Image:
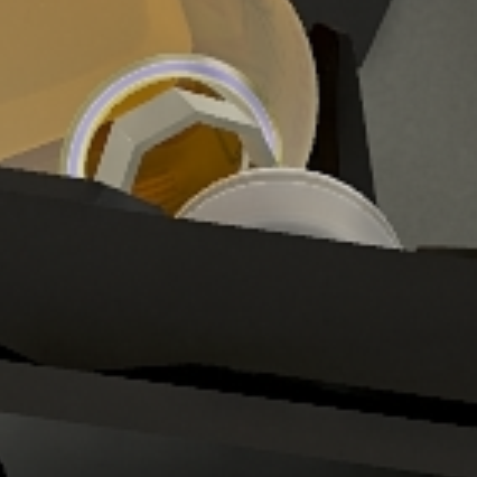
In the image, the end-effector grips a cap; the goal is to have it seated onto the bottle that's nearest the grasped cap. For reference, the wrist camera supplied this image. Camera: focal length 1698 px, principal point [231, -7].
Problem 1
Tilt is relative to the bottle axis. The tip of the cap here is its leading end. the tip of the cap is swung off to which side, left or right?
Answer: right

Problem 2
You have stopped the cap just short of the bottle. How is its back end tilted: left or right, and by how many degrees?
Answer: Left, 18°

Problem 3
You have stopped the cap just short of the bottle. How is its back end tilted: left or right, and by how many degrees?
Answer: Left, 18°

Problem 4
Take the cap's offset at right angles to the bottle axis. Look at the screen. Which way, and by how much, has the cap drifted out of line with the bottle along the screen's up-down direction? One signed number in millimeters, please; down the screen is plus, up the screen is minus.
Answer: +0.7 mm
